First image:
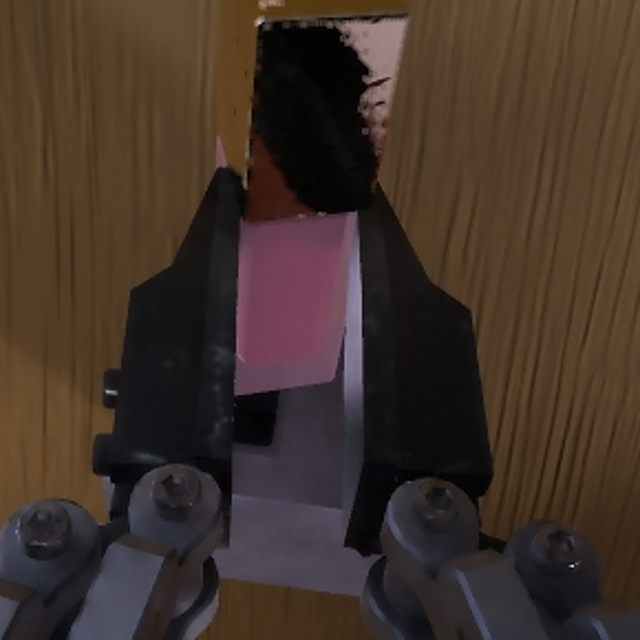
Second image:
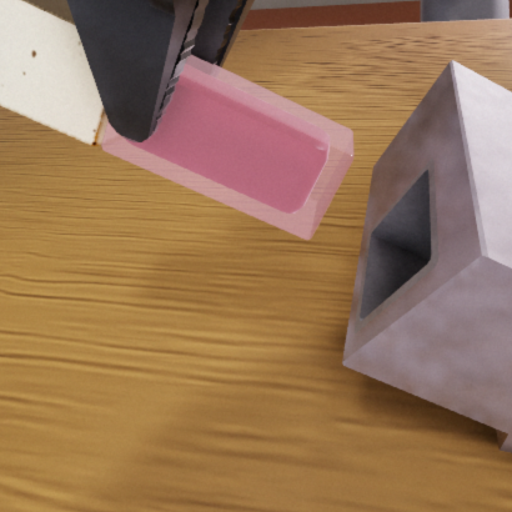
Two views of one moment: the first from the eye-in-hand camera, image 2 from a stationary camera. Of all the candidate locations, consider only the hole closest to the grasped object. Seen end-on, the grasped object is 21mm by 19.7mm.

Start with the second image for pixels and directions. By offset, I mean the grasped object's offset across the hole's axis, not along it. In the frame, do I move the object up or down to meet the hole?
down
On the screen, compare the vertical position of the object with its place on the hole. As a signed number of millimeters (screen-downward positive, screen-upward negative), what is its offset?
-6.2 mm
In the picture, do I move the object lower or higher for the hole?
Move it lower in the picture.
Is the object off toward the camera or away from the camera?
away from the camera
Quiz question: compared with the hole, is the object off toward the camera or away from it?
Away from it
